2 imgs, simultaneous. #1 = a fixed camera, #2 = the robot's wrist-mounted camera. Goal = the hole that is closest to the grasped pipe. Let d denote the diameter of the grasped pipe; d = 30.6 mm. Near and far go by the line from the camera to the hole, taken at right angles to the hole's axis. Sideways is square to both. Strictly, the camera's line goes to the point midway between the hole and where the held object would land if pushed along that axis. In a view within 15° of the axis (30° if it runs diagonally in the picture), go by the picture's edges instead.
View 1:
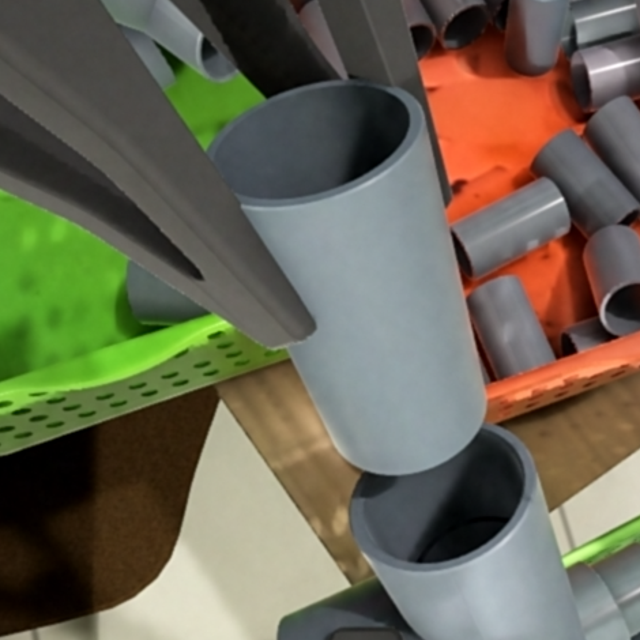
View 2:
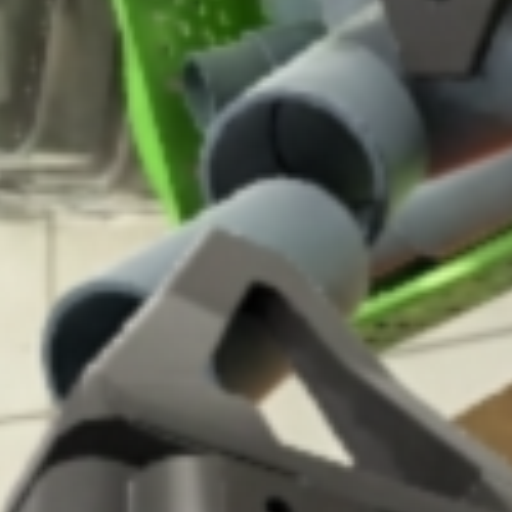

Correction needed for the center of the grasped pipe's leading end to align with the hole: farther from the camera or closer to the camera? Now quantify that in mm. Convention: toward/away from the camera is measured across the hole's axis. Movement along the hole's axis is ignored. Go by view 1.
Closer, 11 mm

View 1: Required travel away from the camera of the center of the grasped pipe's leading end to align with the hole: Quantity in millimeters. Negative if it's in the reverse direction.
-11

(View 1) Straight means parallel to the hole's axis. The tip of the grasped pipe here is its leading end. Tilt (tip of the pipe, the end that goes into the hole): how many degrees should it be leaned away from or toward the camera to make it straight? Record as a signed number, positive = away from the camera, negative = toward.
-6°

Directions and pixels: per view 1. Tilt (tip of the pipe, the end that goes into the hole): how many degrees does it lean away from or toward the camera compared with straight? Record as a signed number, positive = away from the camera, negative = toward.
6°

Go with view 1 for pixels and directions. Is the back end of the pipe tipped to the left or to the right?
right

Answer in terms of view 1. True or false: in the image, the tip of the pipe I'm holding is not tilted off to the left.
False

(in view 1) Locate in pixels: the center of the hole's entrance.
[440, 490]

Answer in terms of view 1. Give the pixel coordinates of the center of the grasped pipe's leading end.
[408, 410]

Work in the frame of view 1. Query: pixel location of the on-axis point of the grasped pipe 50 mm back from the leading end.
[326, 180]

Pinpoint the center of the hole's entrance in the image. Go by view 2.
[291, 184]

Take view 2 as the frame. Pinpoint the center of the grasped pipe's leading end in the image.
[291, 260]

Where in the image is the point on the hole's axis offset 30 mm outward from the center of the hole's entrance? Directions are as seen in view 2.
[232, 242]

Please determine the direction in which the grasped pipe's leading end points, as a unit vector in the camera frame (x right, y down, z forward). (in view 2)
[0.44, -0.23, 0.87]

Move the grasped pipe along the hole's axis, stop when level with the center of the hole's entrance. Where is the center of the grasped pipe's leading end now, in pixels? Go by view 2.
[314, 235]

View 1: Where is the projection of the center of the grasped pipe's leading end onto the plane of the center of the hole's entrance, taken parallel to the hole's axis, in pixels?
[427, 453]
